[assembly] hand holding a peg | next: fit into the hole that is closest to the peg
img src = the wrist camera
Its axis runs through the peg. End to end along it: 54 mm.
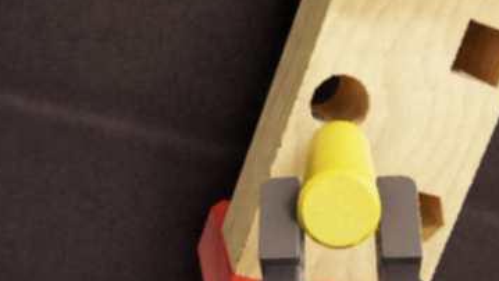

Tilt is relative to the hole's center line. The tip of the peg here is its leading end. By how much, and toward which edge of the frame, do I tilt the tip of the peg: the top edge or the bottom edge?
7° toward the top edge
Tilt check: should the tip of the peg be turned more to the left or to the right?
left
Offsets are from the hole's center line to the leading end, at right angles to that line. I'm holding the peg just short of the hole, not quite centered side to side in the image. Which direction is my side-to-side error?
Leftward.
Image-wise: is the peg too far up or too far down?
Too far down
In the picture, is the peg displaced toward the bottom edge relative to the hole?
Yes
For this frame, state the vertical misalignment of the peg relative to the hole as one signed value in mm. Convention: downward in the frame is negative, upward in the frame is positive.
-10.1 mm
